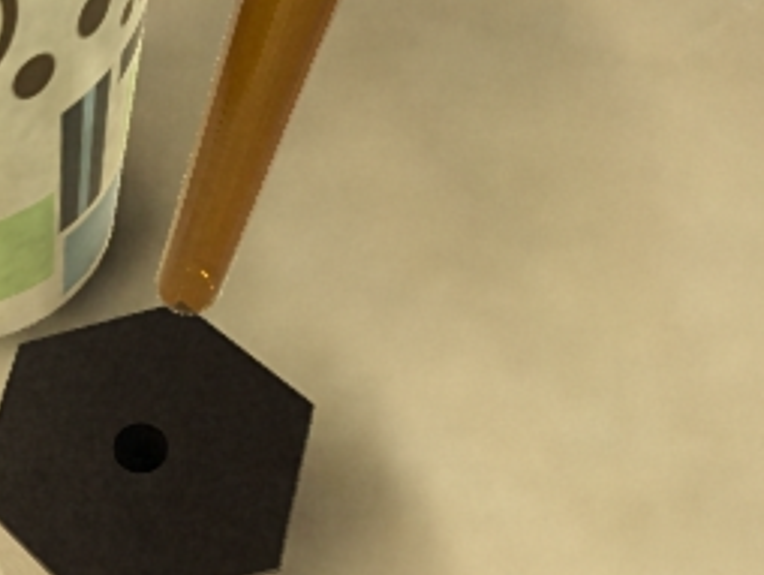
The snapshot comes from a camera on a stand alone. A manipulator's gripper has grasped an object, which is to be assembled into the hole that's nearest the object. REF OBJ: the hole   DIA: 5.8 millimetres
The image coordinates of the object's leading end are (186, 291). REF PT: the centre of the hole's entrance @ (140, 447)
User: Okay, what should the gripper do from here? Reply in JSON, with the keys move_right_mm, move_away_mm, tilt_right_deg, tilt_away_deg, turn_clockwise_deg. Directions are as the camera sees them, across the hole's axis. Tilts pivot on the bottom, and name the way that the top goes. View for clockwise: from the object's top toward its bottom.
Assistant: {"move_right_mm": -2.7, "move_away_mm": 0.6, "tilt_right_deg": -7, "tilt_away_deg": 0, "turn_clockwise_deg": 0}
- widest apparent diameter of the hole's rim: 57 px
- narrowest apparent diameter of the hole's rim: 50 px
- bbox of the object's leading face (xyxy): [153, 264, 218, 319]
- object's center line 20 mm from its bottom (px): (264, 64)
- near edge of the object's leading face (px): (183, 319)
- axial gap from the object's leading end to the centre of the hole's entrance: 29.1 mm
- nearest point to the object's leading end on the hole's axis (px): (150, 283)
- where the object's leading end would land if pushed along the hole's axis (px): (165, 454)
